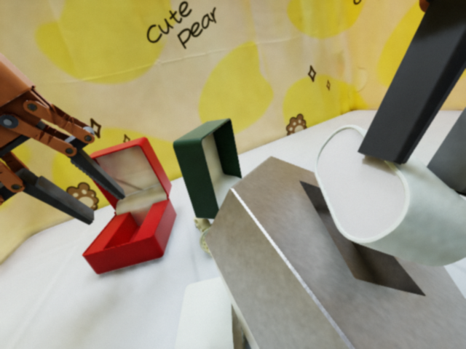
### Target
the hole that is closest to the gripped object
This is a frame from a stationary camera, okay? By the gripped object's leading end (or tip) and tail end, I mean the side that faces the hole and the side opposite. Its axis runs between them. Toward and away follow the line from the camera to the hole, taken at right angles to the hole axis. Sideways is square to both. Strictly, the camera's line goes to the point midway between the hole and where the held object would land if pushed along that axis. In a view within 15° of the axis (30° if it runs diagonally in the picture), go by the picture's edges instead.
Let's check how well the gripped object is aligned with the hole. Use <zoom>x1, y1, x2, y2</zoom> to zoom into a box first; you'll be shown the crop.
<zoom>196, 79, 466, 349</zoom>
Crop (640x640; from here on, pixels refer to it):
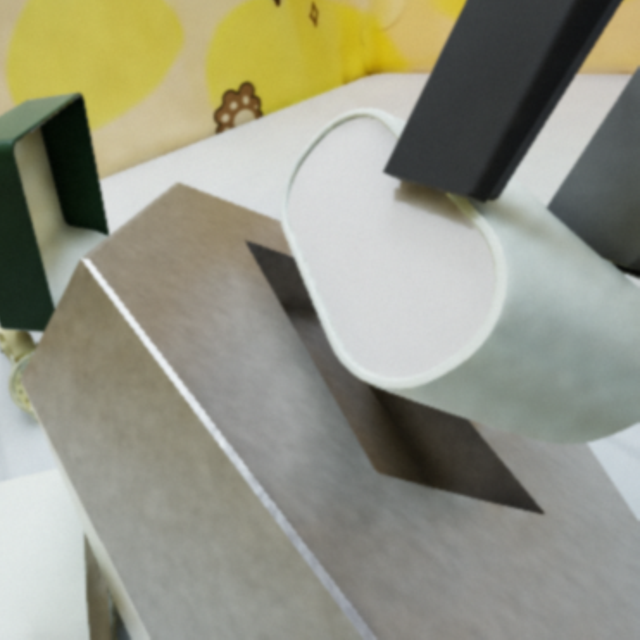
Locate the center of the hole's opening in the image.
(361, 346)
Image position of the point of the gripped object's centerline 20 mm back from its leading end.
(432, 255)
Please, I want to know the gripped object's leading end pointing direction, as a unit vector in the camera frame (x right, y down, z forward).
[-0.40, 0.70, 0.59]
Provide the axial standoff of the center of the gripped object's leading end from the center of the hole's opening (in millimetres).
8.2
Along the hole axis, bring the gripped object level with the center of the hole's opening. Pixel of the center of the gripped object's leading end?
(347, 329)
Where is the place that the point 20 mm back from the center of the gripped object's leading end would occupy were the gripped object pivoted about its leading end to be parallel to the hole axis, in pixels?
(423, 247)
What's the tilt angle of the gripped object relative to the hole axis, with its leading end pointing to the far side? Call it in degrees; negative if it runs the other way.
5
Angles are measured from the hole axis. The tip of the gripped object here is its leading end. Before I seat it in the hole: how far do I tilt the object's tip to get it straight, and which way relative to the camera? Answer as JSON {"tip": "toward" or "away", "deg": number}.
{"tip": "toward", "deg": 5}
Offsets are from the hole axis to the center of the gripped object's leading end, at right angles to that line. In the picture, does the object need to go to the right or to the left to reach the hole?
It needs to go to the right.
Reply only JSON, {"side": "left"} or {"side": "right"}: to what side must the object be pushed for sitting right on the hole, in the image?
{"side": "right"}
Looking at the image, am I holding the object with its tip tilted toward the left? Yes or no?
Yes
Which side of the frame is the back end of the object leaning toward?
Right
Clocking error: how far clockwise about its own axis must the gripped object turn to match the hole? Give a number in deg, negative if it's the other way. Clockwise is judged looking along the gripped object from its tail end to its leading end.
-1
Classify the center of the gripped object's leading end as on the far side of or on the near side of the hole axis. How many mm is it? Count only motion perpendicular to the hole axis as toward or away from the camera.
3.7 mm to the far side
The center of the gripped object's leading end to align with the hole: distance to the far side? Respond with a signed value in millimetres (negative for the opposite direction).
-3.7
